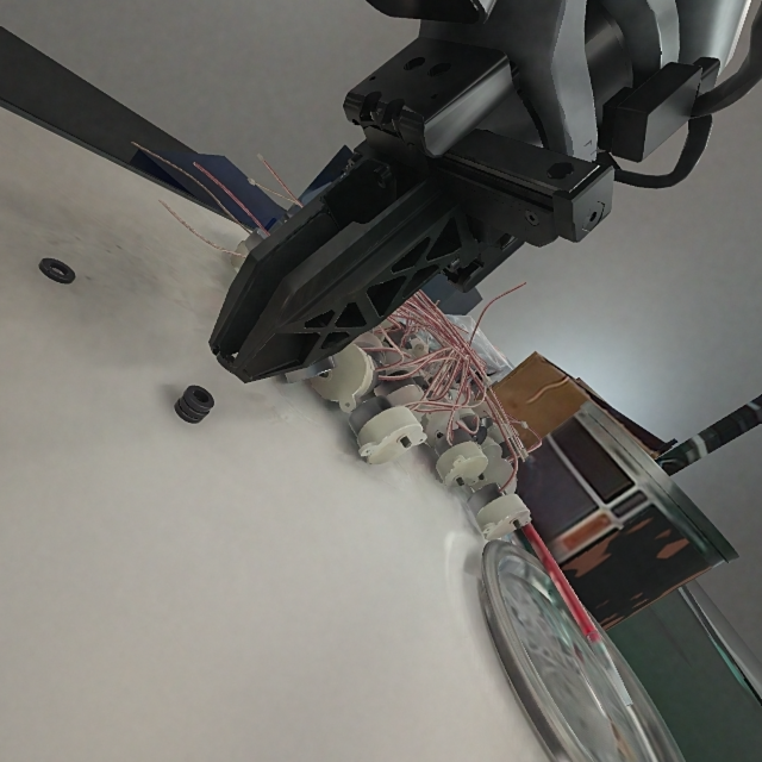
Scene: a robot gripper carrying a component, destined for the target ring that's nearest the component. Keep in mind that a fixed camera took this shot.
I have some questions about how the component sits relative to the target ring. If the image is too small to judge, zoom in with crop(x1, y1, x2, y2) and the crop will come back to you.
crop(140, 310, 260, 430)
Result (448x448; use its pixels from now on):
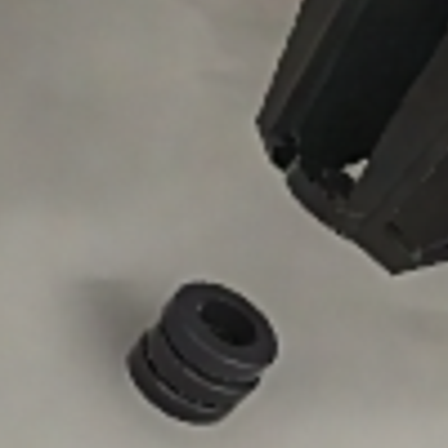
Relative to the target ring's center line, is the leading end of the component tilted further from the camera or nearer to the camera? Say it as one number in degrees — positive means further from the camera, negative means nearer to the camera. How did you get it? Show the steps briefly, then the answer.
Leading end at (332, 212)
10 mm back along its center line: (414, 119)
If it were straight, that would be at (411, 127)
The difference has a component of 10.6 px further from the camera
At about 5.12 px/mm, that's 10.6 / 5.12 = 2.1 mm
Its top leans asin(2.1 / 10) = 12° that way, so its leading end points nearer to the camera
So: -12
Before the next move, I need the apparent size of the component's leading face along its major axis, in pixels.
124 px
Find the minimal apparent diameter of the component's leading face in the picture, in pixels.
32 px
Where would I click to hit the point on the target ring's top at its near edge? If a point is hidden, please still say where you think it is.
(206, 346)
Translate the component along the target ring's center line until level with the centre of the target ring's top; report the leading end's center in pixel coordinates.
(227, 324)
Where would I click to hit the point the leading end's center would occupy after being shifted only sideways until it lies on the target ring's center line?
(334, 210)
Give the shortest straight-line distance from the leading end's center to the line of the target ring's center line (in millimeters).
0.4 mm
